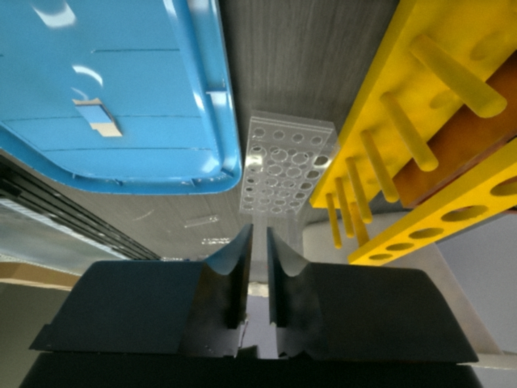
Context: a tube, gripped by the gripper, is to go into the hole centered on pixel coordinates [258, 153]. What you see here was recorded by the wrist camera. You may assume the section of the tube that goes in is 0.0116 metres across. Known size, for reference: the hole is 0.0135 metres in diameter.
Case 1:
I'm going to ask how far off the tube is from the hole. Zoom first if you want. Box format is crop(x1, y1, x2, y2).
crop(230, 110, 330, 210)
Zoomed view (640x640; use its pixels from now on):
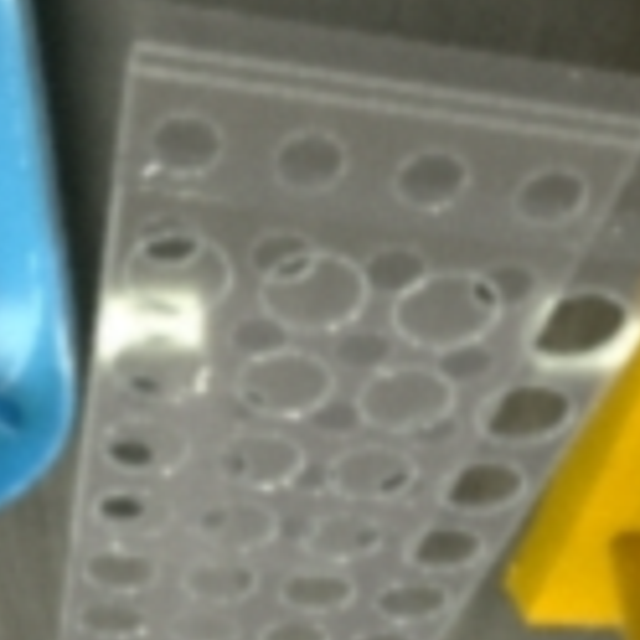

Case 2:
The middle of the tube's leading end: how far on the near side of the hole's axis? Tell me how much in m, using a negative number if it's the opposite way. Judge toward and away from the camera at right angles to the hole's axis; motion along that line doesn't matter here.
-0.0098

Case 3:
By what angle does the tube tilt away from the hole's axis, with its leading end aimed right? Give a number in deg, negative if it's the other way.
-1

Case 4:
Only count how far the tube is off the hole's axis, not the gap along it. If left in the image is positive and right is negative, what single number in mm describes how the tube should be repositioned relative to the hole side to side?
+2.9 mm

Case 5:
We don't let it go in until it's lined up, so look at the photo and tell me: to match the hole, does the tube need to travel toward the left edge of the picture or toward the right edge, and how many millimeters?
Toward the left edge, 2.9 mm

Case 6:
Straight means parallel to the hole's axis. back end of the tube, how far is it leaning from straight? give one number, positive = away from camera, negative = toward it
+16°

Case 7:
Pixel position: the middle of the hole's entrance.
(178, 277)

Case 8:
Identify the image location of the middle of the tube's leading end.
(195, 361)

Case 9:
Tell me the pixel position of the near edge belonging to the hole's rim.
(179, 237)

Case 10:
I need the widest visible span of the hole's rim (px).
102

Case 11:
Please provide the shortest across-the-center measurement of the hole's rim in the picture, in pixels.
74

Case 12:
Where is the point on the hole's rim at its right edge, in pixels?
(229, 279)

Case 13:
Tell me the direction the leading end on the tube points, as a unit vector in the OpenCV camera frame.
[0.02, -0.95, 0.32]

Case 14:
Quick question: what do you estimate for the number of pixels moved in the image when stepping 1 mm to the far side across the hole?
5.5

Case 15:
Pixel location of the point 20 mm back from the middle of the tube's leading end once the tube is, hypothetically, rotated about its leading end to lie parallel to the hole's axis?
(190, 476)

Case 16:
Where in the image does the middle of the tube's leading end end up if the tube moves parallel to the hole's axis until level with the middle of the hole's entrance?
(197, 329)

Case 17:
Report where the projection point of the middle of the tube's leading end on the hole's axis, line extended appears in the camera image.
(176, 309)
